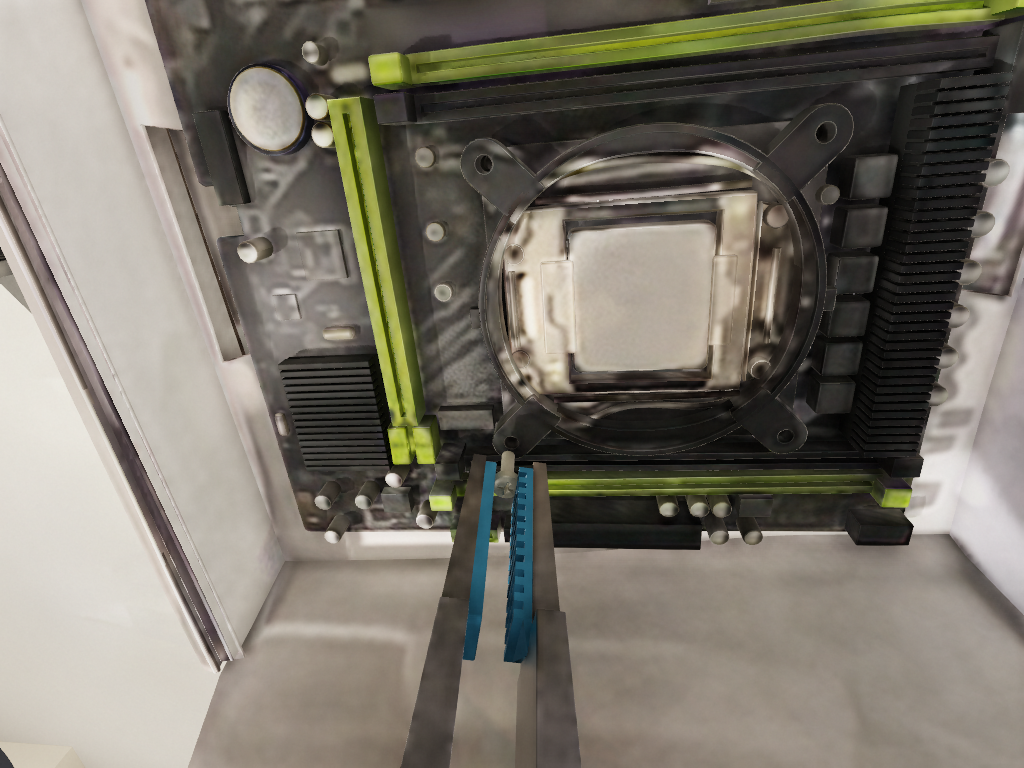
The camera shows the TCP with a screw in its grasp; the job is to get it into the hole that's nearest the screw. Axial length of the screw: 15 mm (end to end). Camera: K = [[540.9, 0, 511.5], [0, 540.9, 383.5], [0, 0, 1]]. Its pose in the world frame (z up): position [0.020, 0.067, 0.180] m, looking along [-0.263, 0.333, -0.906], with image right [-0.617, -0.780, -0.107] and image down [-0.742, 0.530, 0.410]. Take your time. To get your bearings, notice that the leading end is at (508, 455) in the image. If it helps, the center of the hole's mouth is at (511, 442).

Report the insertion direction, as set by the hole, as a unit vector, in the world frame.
[0.00, 0.00, -1.00]
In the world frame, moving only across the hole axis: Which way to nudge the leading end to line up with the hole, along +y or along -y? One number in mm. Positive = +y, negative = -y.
-2.6
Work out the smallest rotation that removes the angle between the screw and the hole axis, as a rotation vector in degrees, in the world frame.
[1, 7, 0]
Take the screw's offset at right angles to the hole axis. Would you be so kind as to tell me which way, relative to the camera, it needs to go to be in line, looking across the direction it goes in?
Toward the camera
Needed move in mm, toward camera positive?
3.3 mm
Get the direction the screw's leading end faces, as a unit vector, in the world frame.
[0.13, -0.01, -0.99]
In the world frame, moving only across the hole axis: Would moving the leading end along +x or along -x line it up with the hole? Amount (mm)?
2.0 mm +x
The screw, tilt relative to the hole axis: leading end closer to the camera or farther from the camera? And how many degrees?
5° closer
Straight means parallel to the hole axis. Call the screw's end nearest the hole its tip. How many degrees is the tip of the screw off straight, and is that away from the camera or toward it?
5°, toward the camera
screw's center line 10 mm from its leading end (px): (506, 476)
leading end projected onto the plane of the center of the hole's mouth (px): (509, 451)
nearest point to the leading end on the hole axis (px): (510, 446)
